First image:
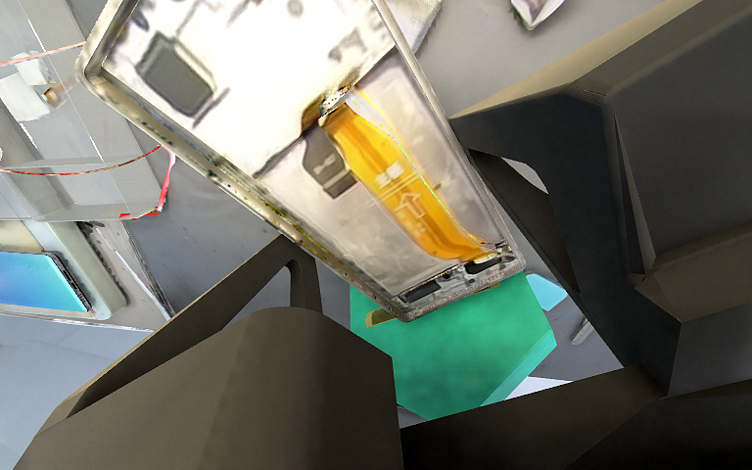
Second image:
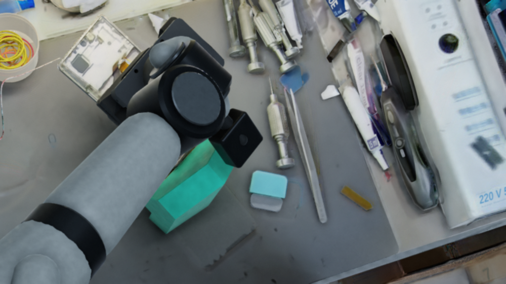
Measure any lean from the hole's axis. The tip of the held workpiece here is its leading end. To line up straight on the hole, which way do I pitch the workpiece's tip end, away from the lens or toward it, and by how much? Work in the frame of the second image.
Away from the lens, 7°
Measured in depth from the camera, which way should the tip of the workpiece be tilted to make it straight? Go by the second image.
Away from the camera
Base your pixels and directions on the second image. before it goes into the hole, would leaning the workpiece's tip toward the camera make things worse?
yes
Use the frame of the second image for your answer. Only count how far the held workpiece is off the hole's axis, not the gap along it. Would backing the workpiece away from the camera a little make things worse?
Yes
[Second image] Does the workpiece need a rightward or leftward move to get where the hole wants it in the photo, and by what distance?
Leftward, 21 mm
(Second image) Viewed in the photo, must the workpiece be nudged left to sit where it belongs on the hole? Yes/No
Yes
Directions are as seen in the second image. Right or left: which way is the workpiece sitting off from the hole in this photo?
right
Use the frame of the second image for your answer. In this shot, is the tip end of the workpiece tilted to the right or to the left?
It's tilted to the right.
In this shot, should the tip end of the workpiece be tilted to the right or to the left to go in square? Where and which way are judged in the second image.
It should be tilted to the left.
